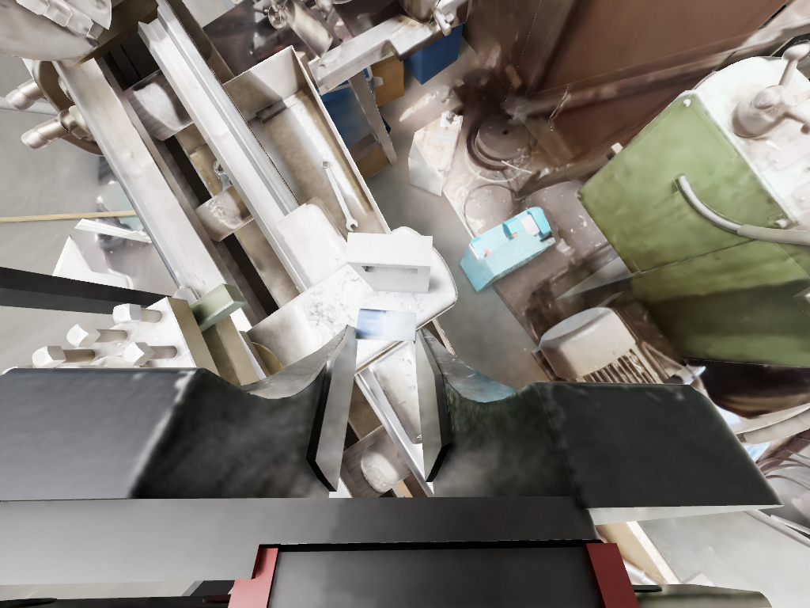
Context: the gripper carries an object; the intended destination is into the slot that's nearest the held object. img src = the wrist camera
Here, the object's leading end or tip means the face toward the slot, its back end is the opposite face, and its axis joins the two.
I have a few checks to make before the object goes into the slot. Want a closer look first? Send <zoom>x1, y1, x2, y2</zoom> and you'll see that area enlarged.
<zoom>300, 230, 440, 370</zoom>
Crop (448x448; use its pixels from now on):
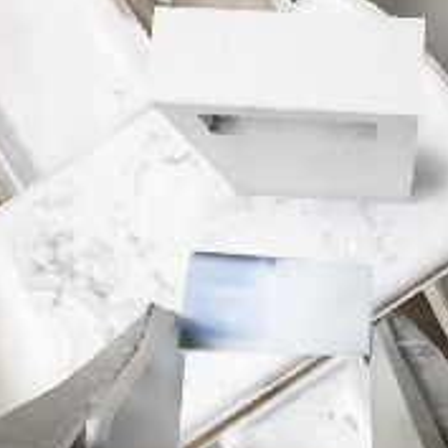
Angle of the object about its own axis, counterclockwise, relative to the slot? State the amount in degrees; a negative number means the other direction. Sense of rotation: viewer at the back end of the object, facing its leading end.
-7
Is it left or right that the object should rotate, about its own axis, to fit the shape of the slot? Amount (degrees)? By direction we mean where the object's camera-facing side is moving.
7° left
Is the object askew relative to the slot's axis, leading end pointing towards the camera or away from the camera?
Towards
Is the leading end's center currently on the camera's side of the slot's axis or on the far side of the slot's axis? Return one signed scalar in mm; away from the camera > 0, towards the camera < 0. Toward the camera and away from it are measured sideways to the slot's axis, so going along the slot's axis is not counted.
-11.3
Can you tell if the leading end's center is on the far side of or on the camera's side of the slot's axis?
Camera's side
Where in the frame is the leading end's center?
(280, 259)
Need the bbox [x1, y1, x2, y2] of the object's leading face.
[185, 248, 375, 268]
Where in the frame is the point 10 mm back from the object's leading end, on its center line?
(275, 322)
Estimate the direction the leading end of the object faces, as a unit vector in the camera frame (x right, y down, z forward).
[0.07, -0.99, 0.09]
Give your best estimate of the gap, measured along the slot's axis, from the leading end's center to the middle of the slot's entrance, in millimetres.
23.6
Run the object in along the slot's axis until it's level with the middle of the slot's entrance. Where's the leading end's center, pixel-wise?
(291, 112)
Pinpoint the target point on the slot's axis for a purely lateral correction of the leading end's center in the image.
(280, 265)
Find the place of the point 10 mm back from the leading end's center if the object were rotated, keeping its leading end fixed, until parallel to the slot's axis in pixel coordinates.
(275, 322)
